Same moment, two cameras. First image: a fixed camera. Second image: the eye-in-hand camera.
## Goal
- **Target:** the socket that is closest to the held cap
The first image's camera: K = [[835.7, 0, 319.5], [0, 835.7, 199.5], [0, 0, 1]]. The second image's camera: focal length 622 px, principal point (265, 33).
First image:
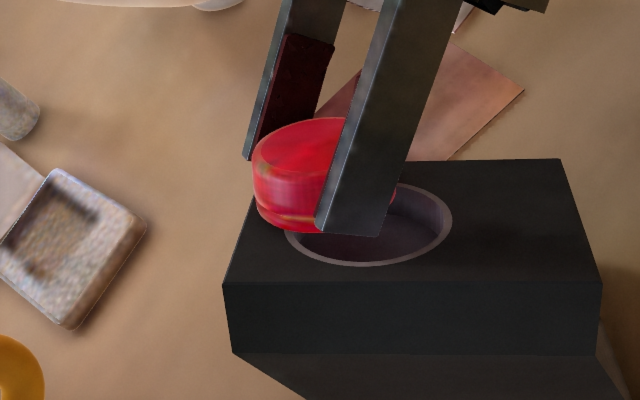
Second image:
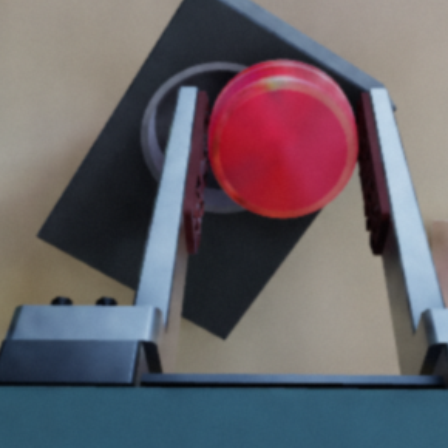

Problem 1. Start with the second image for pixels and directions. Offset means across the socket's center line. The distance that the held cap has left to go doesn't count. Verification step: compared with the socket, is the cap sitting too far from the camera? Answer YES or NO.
NO
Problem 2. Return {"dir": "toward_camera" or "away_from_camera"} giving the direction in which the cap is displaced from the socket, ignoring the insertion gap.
{"dir": "toward_camera"}
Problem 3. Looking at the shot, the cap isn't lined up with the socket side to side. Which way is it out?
Right
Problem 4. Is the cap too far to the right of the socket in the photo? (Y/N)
Y
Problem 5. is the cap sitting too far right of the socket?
yes
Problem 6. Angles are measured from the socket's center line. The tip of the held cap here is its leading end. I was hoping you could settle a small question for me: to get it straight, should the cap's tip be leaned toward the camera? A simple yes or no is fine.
Yes
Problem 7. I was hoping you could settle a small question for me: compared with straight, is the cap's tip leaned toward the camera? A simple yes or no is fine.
No
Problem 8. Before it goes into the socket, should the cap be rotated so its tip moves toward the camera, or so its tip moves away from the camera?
It should be rotated so its tip moves toward the camera.
